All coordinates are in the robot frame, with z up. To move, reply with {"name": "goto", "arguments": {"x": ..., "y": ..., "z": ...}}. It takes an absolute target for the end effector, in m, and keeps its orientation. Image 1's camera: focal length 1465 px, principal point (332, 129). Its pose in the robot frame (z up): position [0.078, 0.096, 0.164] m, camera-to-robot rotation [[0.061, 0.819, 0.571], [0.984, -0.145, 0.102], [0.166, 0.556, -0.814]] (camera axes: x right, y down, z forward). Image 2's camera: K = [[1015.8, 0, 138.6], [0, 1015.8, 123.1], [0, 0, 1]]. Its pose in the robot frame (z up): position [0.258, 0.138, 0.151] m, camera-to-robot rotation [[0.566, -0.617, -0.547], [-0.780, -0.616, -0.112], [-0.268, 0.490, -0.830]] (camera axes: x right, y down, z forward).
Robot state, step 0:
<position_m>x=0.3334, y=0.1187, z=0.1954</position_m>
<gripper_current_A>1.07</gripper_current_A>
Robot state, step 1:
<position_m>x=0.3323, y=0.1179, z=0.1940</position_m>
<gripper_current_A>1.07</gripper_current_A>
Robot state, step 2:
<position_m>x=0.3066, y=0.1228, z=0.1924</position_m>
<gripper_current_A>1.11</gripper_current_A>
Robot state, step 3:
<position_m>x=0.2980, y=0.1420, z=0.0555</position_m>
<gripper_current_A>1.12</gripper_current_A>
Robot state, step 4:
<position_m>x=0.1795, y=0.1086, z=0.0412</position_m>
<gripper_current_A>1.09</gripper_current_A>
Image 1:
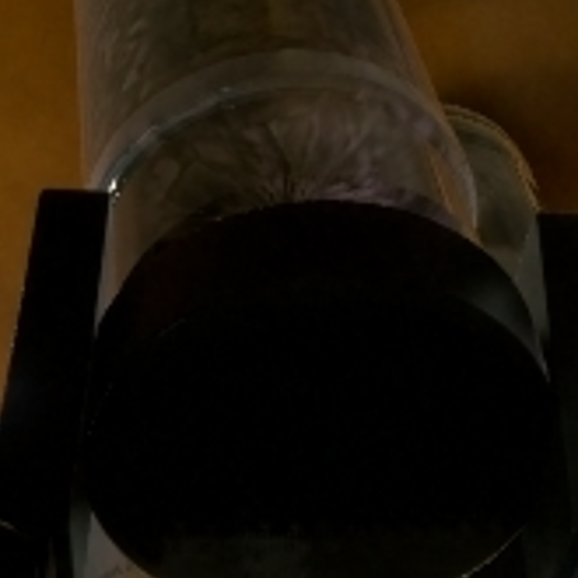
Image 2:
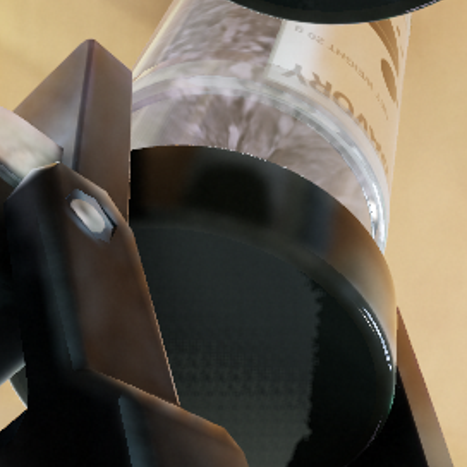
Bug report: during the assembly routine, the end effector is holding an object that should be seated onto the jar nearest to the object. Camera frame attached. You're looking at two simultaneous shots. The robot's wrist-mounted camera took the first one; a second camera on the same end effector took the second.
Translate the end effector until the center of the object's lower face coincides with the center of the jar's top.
{"name": "goto", "arguments": {"x": 0.1771, "y": 0.1085, "z": 0.0232}}

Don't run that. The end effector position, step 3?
x=0.2980, y=0.1420, z=0.0555

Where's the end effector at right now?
x=0.1795, y=0.1086, z=0.0412

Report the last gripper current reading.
1.09 A

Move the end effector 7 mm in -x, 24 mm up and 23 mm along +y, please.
{"name": "goto", "arguments": {"x": 0.1725, "y": 0.1316, "z": 0.0652}}
